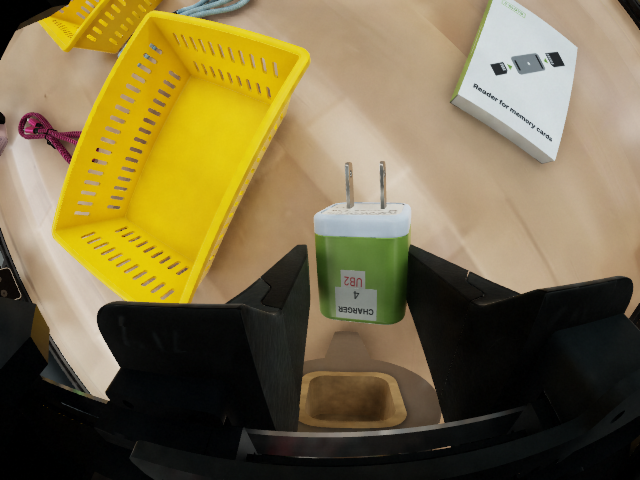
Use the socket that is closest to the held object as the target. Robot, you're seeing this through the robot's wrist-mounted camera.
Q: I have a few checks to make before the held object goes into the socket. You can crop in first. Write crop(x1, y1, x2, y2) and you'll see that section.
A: crop(200, 80, 560, 440)
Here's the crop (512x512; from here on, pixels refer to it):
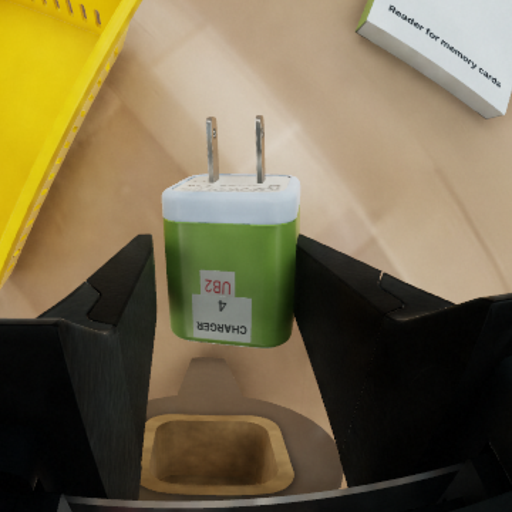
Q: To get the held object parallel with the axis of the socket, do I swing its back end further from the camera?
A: Yes
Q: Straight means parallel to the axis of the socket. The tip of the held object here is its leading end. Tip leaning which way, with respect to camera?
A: Away from the camera.
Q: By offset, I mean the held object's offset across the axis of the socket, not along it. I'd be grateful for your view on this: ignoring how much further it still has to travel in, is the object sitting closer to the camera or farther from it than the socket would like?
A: farther
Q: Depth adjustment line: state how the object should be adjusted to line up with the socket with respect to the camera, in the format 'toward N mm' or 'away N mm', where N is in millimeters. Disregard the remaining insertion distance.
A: toward 10.3 mm
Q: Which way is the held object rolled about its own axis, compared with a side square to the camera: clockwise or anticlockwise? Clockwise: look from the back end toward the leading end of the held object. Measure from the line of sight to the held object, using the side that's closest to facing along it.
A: Clockwise
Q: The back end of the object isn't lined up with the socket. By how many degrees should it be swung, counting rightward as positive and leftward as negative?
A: +2.9°
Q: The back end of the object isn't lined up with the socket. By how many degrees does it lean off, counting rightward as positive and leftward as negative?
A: -2.9°
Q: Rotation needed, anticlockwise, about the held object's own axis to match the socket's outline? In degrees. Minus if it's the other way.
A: 16.1
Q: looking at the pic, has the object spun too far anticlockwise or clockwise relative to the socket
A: clockwise
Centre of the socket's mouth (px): (213, 449)
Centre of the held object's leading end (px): (236, 320)
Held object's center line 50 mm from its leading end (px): (233, 140)
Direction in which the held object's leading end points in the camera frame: [0.06, 0.96, 0.26]
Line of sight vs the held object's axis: 62.1°
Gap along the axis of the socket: 37.2 mm
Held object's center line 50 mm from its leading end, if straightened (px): (242, 141)
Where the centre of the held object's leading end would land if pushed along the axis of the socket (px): (228, 432)
